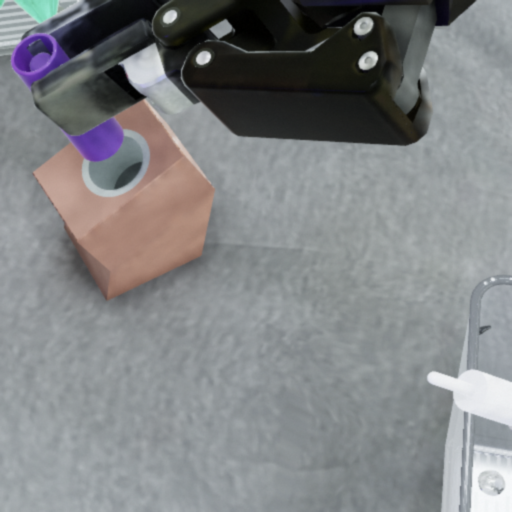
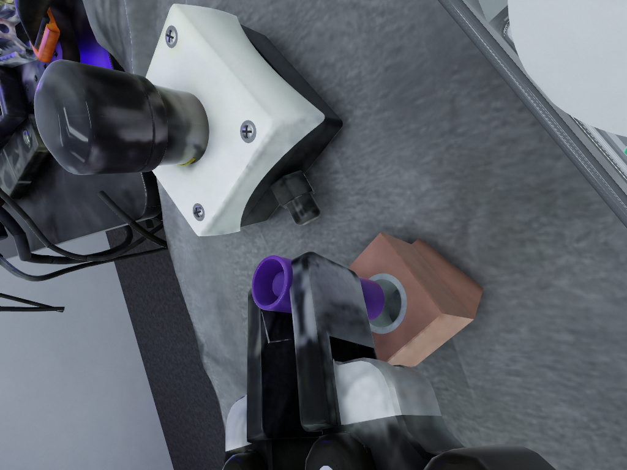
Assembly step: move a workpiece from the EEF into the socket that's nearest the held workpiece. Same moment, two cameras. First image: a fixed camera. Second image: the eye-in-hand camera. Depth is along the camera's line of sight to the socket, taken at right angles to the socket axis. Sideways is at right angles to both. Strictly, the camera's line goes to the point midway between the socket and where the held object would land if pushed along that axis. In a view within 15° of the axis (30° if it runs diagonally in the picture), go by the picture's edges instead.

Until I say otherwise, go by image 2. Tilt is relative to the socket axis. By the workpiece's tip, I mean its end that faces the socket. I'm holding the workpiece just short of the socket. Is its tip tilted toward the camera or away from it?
Away from the camera.

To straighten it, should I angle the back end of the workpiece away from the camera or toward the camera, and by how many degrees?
Away from the camera, 5 degrees

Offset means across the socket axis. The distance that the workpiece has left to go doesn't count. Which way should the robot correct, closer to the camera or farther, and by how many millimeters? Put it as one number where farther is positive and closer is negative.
+1.9 mm

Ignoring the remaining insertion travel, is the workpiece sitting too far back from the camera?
No.
